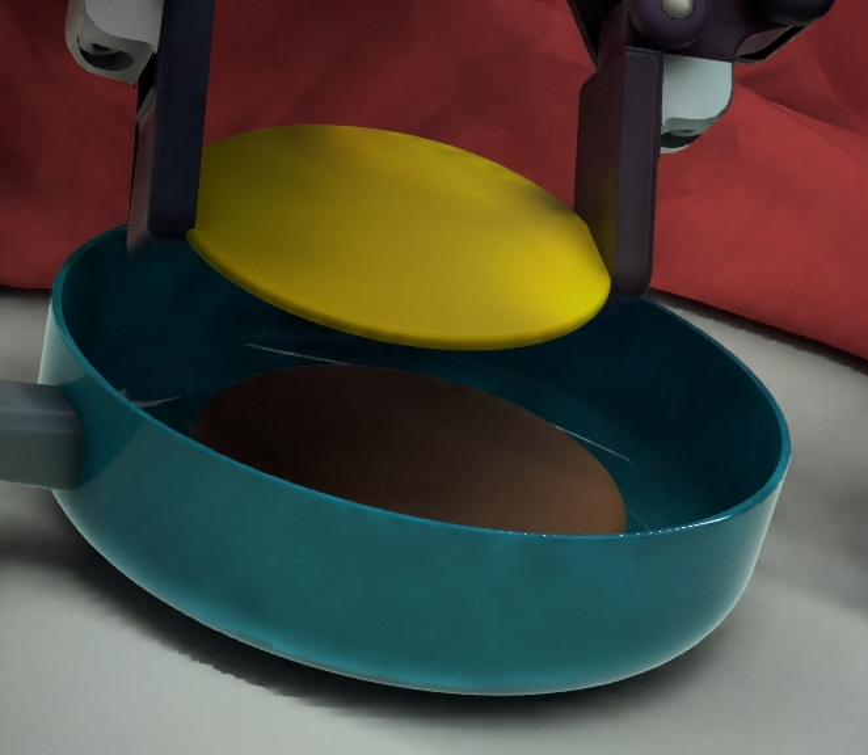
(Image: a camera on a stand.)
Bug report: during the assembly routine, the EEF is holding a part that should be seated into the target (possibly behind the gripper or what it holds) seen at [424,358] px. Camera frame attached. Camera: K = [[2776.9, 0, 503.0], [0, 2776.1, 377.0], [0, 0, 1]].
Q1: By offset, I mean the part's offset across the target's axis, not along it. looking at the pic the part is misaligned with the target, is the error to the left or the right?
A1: to the left

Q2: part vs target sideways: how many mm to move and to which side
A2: 8.8 mm, right

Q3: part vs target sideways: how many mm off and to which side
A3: 8.8 mm, left

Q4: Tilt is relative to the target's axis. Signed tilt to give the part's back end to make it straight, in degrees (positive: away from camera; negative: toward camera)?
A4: +5°
